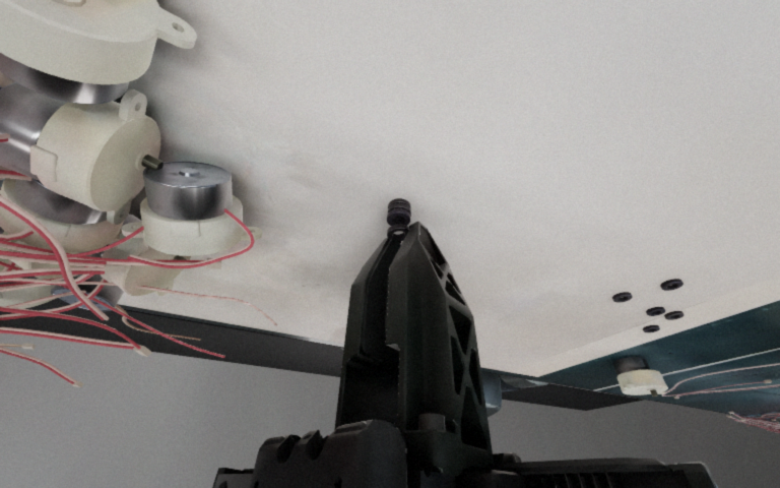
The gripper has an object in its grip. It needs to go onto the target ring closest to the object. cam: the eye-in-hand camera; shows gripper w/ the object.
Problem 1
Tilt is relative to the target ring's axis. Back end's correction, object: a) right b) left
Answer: b

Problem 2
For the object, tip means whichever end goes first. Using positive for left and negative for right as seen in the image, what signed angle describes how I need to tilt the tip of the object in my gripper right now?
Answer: -6.1°

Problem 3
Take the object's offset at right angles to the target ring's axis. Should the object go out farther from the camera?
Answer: No
